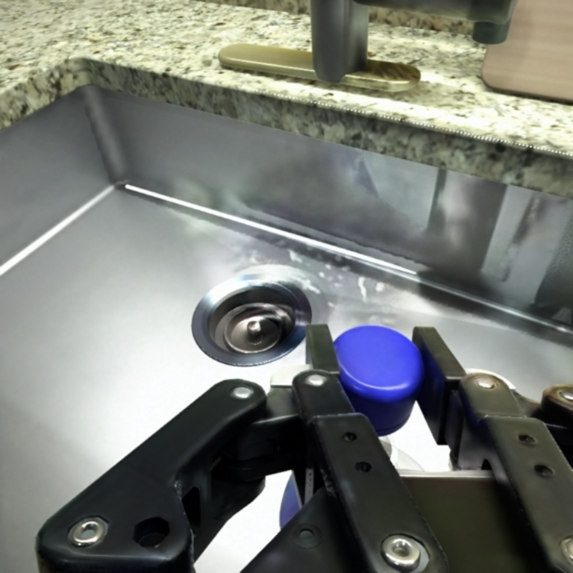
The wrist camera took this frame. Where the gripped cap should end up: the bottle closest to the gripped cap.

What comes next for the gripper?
Tilt the gripped cap's top 5 deg left and 4 deg toward the camera, pivoting on its leading end. Move the gripped cap 2.7 mm toward the camera. Then slide it straight on.
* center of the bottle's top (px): (363, 448)
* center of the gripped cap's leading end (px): (367, 397)
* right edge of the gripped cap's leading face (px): (412, 405)
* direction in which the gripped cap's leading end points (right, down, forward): [-0.03, 0.73, 0.68]
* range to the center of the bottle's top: 20.1 cm
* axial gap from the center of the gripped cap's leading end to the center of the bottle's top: 31.7 mm
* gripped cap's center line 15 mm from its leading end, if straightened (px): (369, 372)
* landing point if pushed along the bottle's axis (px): (364, 441)
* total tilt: 7 deg
